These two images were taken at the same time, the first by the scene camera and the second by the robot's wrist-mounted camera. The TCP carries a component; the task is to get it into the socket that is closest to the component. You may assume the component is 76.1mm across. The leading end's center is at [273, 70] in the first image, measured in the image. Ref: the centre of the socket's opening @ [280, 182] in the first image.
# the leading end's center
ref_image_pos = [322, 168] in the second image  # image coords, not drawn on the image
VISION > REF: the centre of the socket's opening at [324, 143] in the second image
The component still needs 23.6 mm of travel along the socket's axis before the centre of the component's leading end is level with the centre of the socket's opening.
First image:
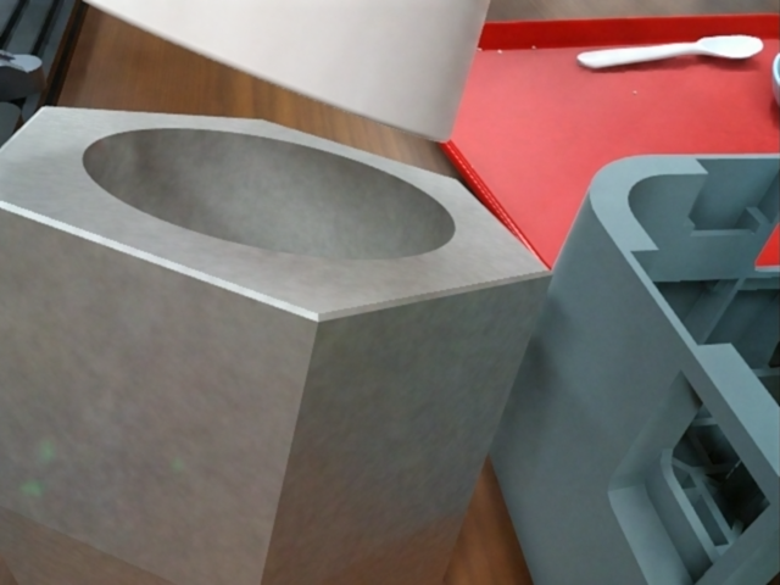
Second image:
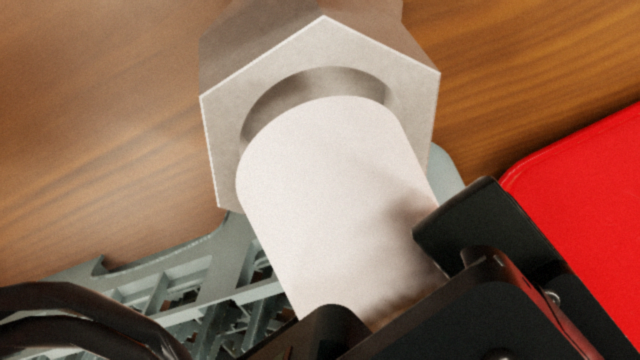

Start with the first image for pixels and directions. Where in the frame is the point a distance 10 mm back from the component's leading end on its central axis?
[289, 20]

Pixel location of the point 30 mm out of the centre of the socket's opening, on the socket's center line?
[305, 41]

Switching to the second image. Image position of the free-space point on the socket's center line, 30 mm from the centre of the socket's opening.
[337, 183]

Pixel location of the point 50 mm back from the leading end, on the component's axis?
[365, 257]

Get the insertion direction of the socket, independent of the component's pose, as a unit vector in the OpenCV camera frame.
[-0.18, -0.61, 0.77]

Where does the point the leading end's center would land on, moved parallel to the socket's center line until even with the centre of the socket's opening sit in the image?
[313, 138]

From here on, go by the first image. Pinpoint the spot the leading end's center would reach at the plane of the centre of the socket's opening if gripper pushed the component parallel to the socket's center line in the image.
[254, 182]

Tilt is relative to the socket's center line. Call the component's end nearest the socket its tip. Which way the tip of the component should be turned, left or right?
It should be turned to the right.

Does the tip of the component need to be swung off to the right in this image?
Yes.

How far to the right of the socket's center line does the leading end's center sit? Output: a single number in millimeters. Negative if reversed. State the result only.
-5.4

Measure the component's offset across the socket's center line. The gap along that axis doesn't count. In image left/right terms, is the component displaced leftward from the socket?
Yes

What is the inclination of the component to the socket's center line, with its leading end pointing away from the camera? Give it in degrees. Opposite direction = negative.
-5

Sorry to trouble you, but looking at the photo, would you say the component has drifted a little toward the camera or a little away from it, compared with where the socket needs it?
toward

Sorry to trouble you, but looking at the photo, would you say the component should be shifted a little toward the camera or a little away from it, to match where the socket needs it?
away

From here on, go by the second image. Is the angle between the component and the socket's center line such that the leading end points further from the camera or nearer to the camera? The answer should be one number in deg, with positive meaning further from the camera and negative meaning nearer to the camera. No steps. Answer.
-8

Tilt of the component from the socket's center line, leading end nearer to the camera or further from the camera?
nearer
